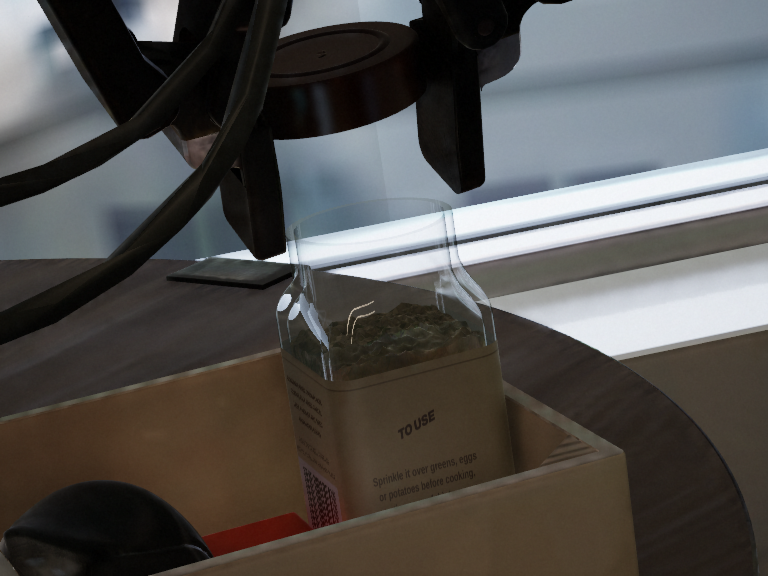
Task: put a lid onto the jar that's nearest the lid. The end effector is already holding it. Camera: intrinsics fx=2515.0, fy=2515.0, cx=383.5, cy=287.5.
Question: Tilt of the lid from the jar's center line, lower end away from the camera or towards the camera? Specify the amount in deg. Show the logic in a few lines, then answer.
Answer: If it were straight, the lid would be seen about 78° from end-on
It's seen about 73° from end-on
Its top leans 78 - 73 = 5° towards the camera, so its lower end points away from the camera
Final answer: Away, 5 degrees
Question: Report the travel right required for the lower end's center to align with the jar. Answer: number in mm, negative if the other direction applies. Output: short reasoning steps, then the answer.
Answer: Lower end at (331, 104), jar at (368, 221)
Gap along the axis ≈ 27.2 mm
Pushed straight on, it lands at (348, 219)
Its miss has a component of 19.4 px left
Scale that way ≈ 4.38 px/mm
Offset = 19.4 / 4.38 = 4.4 mm
Final answer: +4.4
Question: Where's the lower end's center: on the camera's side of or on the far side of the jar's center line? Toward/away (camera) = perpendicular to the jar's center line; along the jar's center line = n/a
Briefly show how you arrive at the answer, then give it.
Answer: Lower end at (331, 104), jar at (368, 221)
Gap along the axis ≈ 27.2 mm
Pushed straight on, it lands at (348, 219)
Its miss has a component of 4.1 px away from the camera
Scale that way ≈ 1.09 px/mm
Offset = 4.1 / 1.09 = 3.8 mm
Final answer: Far side
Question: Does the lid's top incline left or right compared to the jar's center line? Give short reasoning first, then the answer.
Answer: Lower end at (331, 104)
10 mm back along its center line: (322, 62)
If it were straight, that would be at (325, 61)
The difference has a component of 2.8 px left
At about 4.45 px/mm, that's 2.8 / 4.45 = 0.6 mm
Its top leans asin(0.6 / 10) = 3° that way, so its lower end points right
Final answer: Left
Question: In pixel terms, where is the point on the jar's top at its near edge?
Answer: (372, 242)
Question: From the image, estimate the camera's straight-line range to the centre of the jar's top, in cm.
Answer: 57.3 cm
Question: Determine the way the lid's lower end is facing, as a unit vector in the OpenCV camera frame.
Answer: [0.20, 0.91, 0.36]
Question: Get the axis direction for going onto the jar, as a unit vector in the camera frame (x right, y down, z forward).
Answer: [0.14, 0.95, 0.28]
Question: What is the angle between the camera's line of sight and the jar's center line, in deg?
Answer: 76 degrees
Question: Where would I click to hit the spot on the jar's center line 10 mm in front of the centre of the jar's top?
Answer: (362, 178)
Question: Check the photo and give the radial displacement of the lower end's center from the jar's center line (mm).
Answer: 5.8 mm
